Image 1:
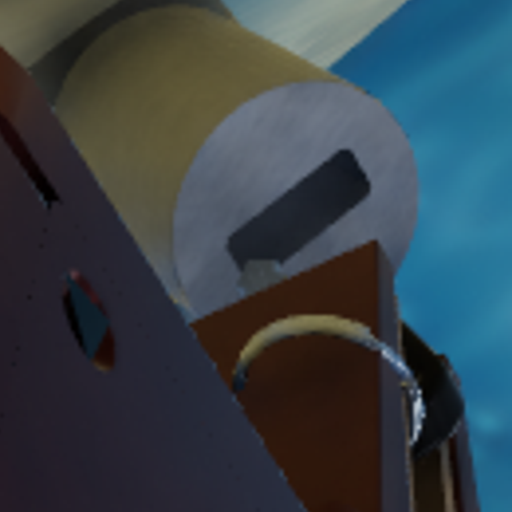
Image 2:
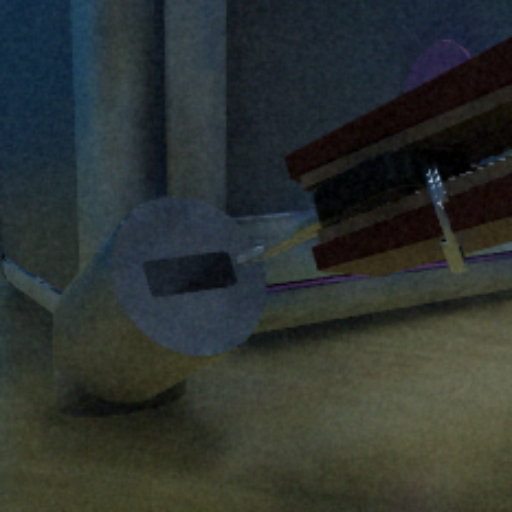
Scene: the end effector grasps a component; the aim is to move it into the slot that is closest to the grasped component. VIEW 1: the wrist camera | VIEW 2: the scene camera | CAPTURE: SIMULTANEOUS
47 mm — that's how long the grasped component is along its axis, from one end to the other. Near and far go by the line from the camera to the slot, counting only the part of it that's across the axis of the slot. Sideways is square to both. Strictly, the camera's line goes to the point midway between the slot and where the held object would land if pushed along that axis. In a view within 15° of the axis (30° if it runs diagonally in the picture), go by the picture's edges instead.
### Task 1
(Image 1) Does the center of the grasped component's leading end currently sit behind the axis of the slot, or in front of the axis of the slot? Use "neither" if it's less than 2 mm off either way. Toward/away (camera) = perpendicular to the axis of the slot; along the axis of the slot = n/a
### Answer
In front

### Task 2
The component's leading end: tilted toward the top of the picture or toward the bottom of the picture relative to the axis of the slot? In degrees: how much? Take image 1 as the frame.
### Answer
9.8 degrees up

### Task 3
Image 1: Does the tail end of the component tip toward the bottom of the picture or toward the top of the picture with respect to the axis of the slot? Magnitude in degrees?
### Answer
9.8 degrees down

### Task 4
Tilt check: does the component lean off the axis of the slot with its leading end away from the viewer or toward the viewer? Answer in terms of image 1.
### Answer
Away

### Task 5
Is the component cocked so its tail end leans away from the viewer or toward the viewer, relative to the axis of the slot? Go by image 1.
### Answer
Toward
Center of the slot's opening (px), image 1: [299, 215]
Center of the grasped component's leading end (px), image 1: [251, 265]
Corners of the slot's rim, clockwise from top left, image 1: [222, 241], [347, 143], [374, 191], [251, 289]
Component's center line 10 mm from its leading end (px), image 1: [274, 304]
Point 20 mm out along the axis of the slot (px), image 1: [389, 276]
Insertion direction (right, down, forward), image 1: [-0.45, -0.13, 0.88]
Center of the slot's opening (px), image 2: [191, 273]
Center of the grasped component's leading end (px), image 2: [236, 265]
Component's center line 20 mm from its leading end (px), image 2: [317, 225]
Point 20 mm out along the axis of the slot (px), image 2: [244, 228]
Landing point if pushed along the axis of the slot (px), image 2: [230, 270]
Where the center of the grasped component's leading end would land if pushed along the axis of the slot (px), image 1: [241, 257]

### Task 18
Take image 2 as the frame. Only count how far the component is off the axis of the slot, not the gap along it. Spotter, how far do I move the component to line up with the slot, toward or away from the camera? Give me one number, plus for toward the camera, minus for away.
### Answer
+6.9 mm

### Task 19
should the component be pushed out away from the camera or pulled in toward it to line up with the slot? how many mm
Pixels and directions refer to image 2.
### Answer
pulled in toward the camera, 6.9 mm
